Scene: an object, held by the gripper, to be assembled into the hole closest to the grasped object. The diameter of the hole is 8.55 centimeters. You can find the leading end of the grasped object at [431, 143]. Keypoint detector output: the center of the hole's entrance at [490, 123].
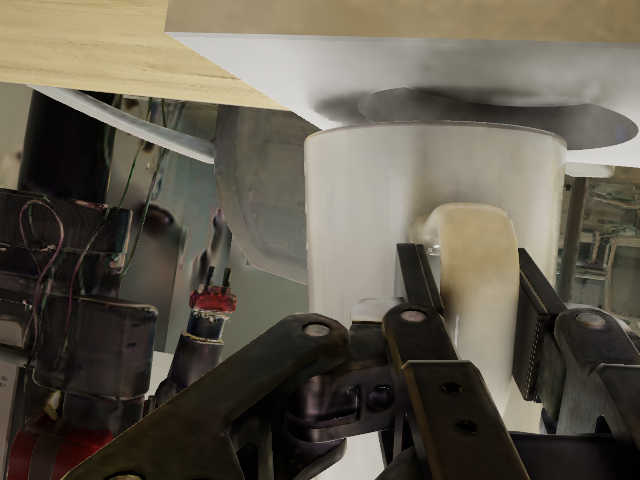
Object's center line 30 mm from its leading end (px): [428, 234]
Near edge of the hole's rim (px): [503, 88]
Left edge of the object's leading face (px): [305, 143]
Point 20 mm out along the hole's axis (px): [481, 186]
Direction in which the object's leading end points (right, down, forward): [0.03, -1.00, 0.01]
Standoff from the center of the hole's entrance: 7.2 mm
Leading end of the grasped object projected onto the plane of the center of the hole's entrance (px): [434, 121]

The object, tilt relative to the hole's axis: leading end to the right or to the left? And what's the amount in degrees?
Left, 6 degrees

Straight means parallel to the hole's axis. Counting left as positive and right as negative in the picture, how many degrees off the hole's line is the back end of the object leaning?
-6°

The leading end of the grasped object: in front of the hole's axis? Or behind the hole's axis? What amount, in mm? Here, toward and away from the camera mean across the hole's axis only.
Behind, 6.3 mm

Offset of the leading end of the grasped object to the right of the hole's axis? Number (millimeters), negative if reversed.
-17.7

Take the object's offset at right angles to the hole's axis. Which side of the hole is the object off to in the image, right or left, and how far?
Left, 17.7 mm

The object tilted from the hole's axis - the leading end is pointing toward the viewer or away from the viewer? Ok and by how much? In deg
Toward, 1 degree

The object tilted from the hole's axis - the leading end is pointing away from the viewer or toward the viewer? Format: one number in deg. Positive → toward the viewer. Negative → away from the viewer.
1
